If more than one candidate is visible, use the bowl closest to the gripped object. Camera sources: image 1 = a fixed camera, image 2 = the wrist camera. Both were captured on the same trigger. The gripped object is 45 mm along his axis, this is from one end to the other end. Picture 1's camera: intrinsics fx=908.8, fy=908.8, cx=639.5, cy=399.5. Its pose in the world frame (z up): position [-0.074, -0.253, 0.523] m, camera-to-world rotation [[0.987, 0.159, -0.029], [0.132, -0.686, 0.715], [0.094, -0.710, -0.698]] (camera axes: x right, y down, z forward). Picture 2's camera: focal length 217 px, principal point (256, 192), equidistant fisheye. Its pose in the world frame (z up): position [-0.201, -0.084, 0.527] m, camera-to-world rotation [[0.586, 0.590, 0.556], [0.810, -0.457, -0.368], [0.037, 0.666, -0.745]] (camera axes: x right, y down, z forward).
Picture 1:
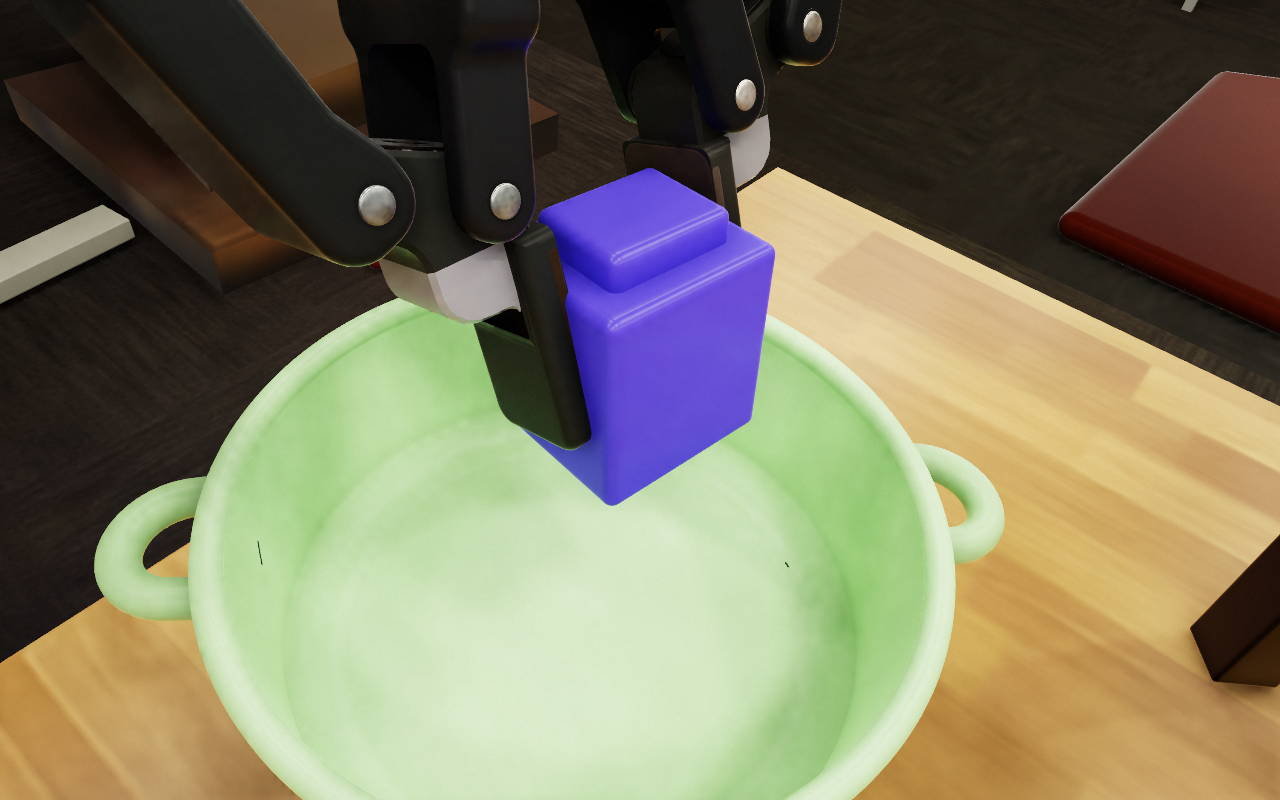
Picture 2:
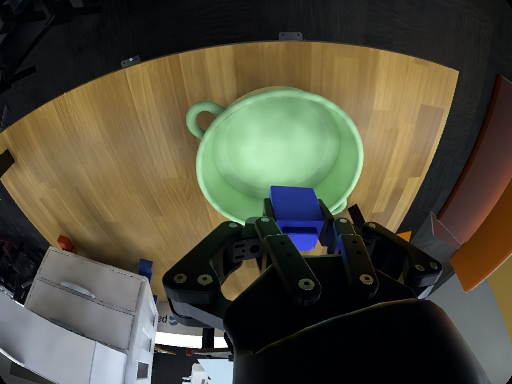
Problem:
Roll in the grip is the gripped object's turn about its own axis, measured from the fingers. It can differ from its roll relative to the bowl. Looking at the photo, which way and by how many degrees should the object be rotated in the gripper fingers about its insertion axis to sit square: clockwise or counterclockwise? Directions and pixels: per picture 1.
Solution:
counterclockwise, 3°
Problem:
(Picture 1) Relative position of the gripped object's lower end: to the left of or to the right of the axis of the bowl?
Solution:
right
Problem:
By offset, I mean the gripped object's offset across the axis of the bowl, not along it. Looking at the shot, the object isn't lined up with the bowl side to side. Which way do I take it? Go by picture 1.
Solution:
Left
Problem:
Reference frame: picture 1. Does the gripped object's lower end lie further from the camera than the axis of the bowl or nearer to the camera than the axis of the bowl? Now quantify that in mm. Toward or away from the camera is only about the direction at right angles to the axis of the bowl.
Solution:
nearer, 3 mm
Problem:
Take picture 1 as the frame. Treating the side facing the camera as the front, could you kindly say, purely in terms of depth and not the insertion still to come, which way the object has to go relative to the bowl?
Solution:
Toward the back
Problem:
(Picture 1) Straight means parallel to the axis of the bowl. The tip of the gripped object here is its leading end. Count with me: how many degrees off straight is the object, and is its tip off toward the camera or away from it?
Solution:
3 degrees, toward the camera.
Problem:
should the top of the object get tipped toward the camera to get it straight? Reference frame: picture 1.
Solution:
yes
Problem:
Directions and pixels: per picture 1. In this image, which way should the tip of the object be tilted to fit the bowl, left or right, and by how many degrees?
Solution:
Left, 4 degrees
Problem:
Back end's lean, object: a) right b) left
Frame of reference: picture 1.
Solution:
b
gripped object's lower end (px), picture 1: (629, 419)
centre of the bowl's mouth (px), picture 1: (587, 486)
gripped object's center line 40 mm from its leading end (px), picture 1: (633, 238)
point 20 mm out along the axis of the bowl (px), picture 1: (592, 420)
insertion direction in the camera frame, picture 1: [-0.09, 0.71, 0.70]
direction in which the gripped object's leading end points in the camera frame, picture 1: [-0.03, 0.75, 0.66]
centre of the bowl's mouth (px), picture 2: (283, 176)
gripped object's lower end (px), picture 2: (288, 201)
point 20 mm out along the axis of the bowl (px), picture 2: (286, 191)
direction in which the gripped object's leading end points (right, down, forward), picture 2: [-0.03, -0.60, 0.80]
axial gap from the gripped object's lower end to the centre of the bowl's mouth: 24 mm
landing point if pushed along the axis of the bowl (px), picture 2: (284, 182)
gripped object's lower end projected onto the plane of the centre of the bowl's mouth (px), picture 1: (619, 500)
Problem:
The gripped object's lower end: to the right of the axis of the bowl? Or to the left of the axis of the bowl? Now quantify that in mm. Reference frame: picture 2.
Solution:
right, 1 mm
